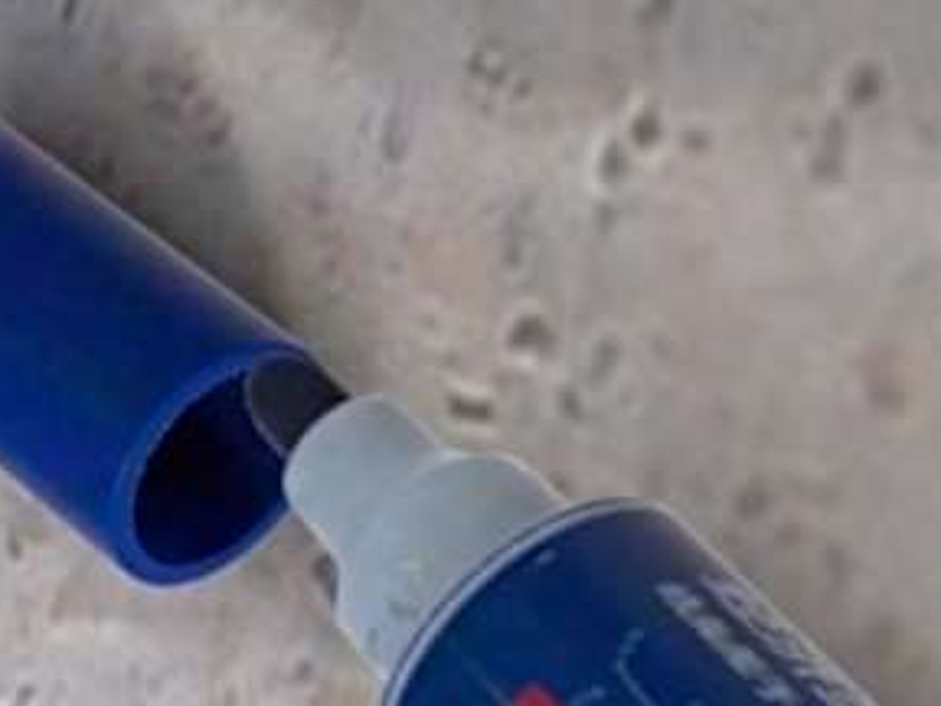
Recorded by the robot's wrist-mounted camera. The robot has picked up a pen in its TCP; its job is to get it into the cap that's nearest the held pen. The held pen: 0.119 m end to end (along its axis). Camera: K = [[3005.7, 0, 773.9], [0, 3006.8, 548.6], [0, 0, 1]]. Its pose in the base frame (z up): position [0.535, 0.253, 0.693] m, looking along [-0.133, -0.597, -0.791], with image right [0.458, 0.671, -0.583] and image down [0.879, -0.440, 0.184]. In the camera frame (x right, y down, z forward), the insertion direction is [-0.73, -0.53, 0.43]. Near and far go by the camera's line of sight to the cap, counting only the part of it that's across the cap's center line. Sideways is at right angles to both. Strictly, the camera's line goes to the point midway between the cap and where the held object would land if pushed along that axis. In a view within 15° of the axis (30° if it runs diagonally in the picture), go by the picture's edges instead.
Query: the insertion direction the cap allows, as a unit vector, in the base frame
[-0.86, -0.51, -0.01]
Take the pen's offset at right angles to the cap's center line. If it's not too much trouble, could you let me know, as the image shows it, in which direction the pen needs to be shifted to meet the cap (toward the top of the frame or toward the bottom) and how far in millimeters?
Toward the bottom of the frame, 5.3 mm
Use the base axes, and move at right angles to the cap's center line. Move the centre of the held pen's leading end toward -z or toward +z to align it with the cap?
-z
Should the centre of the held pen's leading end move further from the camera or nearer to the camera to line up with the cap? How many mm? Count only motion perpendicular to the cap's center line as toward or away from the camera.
further, 8.6 mm
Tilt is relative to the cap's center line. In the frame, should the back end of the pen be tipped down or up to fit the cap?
up
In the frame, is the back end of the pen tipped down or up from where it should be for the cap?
down
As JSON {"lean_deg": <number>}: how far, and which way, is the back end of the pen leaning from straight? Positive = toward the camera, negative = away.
{"lean_deg": 4}
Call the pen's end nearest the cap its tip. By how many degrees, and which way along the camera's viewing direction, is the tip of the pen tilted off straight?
4° away from the camera
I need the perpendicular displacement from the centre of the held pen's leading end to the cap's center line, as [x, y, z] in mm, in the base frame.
[4.7, -7.9, -4.1]
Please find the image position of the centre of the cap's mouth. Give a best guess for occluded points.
[225, 467]
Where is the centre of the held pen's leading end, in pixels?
[261, 367]
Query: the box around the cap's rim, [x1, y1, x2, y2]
[133, 367, 312, 565]
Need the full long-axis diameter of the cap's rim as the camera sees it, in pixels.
232 px
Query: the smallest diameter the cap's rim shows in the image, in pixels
132 px
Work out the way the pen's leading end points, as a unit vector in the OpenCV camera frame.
[-0.63, -0.60, 0.50]
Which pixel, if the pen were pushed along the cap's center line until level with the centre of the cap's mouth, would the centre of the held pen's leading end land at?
[212, 330]
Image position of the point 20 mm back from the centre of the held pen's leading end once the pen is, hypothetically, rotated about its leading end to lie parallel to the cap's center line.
[535, 576]
